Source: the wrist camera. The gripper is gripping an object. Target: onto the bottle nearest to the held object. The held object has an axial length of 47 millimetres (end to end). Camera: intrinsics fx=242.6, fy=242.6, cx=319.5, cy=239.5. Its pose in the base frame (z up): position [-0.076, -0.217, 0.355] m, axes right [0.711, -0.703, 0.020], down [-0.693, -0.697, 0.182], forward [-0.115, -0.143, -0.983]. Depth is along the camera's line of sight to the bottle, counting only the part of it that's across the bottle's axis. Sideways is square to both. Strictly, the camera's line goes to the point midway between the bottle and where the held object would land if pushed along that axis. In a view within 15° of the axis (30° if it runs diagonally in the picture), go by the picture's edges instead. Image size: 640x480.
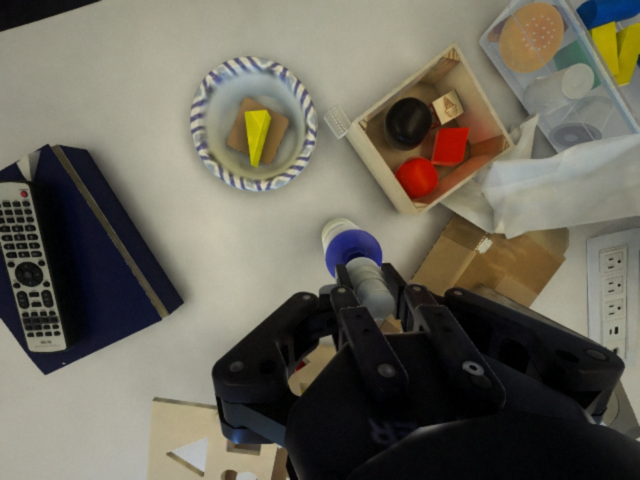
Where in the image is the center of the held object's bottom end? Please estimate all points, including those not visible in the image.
(361, 275)

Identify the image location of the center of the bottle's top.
(357, 263)

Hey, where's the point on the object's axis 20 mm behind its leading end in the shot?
(367, 285)

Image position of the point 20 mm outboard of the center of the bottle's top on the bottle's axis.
(362, 271)

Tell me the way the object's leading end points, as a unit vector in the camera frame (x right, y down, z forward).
[-0.02, -0.18, 0.98]

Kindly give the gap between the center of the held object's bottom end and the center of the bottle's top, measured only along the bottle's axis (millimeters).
22

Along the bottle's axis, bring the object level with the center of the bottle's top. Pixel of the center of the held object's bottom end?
(356, 266)

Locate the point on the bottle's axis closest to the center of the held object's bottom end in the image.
(362, 272)

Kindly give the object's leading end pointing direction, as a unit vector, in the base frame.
[0.00, 0.00, -1.00]

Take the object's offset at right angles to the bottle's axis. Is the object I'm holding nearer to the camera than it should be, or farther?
It's farther than it should be.

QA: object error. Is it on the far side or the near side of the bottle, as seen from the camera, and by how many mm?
Far side, 2 mm

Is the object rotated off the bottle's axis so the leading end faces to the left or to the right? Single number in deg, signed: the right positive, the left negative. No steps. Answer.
0

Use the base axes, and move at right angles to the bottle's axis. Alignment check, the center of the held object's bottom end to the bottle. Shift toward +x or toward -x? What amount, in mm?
3 mm +x

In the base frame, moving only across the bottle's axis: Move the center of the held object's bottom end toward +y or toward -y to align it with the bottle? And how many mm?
1 mm +y

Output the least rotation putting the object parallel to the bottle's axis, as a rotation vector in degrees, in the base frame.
[0, 0, 0]
